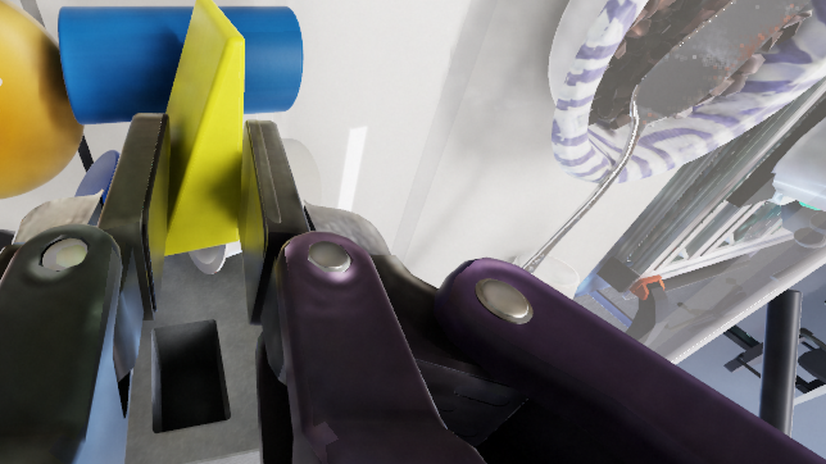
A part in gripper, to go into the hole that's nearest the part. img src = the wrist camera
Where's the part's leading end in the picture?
(189, 208)
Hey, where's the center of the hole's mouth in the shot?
(187, 369)
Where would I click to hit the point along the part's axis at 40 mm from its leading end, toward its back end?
(171, 55)
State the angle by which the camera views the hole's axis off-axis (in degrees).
26°
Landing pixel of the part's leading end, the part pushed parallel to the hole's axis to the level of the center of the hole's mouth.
(198, 314)
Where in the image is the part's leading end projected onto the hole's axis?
(174, 265)
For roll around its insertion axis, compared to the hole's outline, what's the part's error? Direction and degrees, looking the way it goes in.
Counterclockwise 4°
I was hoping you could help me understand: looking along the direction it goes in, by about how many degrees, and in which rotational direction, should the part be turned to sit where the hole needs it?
4° clockwise
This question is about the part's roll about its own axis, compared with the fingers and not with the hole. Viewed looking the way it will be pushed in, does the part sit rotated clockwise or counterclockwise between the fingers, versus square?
counterclockwise
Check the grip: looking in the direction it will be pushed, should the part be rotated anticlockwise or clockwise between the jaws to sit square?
It should be rotated clockwise between the jaws.
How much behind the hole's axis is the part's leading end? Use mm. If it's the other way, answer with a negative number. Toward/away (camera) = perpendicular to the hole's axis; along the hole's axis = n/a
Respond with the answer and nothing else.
+18.3
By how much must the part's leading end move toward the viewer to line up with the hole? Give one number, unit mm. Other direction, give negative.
+18.3
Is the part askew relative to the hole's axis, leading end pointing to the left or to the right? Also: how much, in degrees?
right, 2°
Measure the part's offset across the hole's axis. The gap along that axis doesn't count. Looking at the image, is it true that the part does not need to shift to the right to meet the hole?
Yes
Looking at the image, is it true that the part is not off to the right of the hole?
No
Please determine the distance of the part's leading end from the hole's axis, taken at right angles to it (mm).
19.0 mm
